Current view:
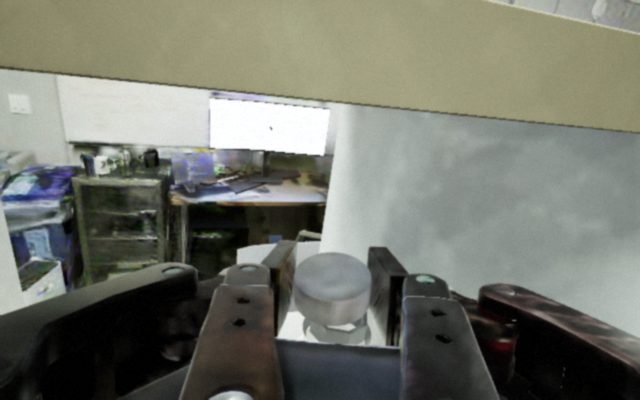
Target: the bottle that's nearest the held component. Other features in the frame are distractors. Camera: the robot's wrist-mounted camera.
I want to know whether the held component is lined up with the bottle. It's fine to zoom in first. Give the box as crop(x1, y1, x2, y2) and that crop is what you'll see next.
crop(270, 240, 390, 360)
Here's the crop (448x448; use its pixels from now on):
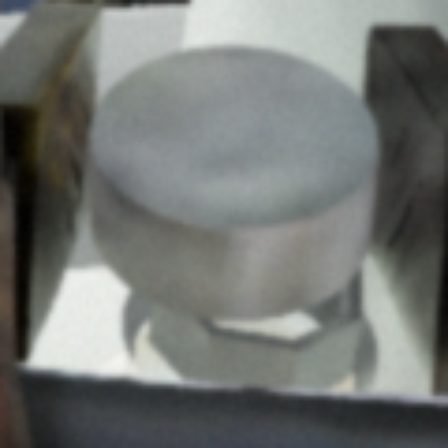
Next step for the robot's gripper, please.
Tilt the held component's back end 6.0 degrees to the right and 5.5 degrees further from the camera, pivoting on its bottom. Shift the held component 3.9 mm to the right and 2.8 mm further from the camera. Then guide it straight on.
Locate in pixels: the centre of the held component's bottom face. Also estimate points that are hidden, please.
(231, 216)
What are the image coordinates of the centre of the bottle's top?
(260, 270)
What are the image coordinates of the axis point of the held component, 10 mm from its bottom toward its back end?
(233, 135)
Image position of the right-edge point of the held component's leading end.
(372, 234)
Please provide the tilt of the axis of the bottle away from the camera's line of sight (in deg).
51.4 degrees
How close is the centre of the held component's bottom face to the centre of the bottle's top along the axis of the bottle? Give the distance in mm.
7.9 mm
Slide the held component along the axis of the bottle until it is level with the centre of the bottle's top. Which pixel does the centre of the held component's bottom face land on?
(220, 280)
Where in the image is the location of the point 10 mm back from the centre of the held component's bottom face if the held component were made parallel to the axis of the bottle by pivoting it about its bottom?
(245, 131)
